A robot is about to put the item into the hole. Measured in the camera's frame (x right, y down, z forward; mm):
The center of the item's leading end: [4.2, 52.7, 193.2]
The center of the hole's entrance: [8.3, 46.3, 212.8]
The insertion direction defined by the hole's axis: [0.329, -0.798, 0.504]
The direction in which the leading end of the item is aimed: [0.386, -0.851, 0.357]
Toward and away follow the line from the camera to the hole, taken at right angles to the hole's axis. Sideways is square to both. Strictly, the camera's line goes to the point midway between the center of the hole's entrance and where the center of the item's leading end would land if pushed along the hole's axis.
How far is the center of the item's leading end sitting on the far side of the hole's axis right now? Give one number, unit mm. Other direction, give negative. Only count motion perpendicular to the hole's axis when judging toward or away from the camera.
-13.2
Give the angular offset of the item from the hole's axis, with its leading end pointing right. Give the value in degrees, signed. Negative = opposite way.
3
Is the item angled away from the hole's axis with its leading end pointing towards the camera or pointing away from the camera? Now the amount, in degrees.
Towards, 9°
